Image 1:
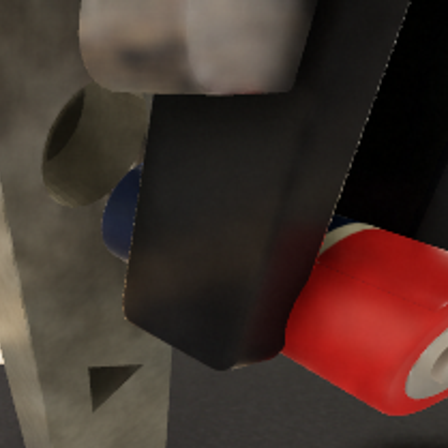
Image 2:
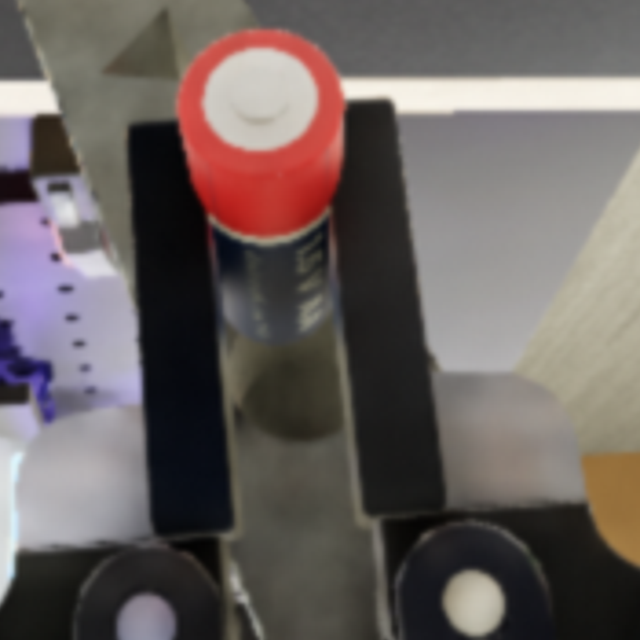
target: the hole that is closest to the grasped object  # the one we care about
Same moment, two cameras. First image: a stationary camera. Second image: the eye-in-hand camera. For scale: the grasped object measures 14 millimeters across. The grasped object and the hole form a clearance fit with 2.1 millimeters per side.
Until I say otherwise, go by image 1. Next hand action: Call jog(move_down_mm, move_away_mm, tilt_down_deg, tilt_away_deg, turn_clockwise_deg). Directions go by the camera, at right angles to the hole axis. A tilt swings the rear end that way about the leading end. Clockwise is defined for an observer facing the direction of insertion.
jog(-3.6, -4.4, 5, 4, 0)
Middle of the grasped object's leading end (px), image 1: (140, 209)
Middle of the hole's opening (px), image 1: (94, 146)
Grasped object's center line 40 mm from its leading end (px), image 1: (366, 312)
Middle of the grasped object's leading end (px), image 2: (276, 289)
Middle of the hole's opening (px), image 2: (299, 369)
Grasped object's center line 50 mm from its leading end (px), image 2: (260, 95)
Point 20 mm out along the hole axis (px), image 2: (294, 303)
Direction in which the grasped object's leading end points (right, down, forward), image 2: [0.06, 0.48, 0.87]
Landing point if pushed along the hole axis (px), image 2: (280, 331)
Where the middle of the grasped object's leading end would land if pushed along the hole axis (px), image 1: (97, 180)
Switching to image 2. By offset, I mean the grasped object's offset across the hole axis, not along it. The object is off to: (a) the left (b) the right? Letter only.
a
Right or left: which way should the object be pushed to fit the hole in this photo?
It should be pushed to the right.
